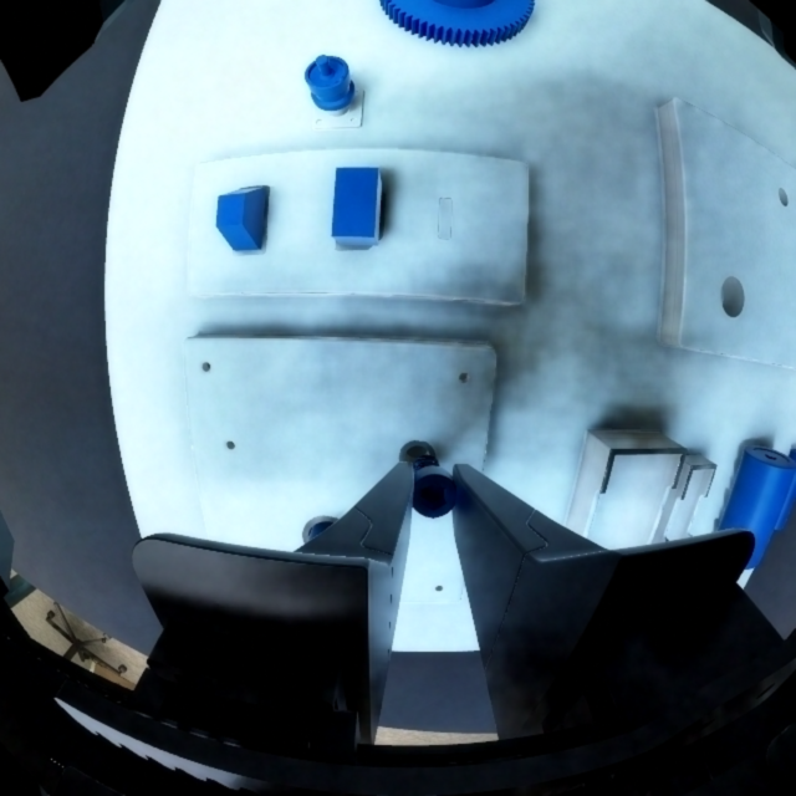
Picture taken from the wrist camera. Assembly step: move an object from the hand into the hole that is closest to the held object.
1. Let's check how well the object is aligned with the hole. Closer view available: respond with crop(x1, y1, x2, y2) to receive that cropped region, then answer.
crop(350, 410, 480, 540)
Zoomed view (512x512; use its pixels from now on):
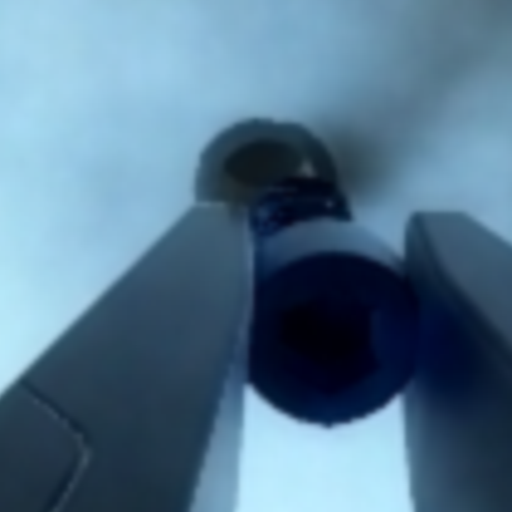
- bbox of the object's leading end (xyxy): [253, 172, 350, 266]
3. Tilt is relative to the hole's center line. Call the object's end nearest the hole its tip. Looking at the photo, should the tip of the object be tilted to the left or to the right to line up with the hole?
To the right.
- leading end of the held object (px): [302, 219]
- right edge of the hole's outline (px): [316, 180]
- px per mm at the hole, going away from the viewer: 10.4
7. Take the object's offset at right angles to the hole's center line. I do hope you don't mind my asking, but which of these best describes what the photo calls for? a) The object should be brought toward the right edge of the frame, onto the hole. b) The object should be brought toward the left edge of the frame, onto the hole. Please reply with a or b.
b
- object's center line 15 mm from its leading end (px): [316, 277]
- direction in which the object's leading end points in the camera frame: [0.00, -0.12, 0.99]
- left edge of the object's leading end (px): [254, 226]
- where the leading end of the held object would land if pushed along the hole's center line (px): [299, 198]
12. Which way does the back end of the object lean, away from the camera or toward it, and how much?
Toward the camera, 7 degrees.
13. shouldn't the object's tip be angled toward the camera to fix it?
yes
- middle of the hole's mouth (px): [266, 186]
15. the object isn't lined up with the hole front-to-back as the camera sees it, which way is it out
back, away from the camera
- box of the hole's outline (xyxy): [216, 139, 315, 231]
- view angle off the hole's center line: 24°
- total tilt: 8°
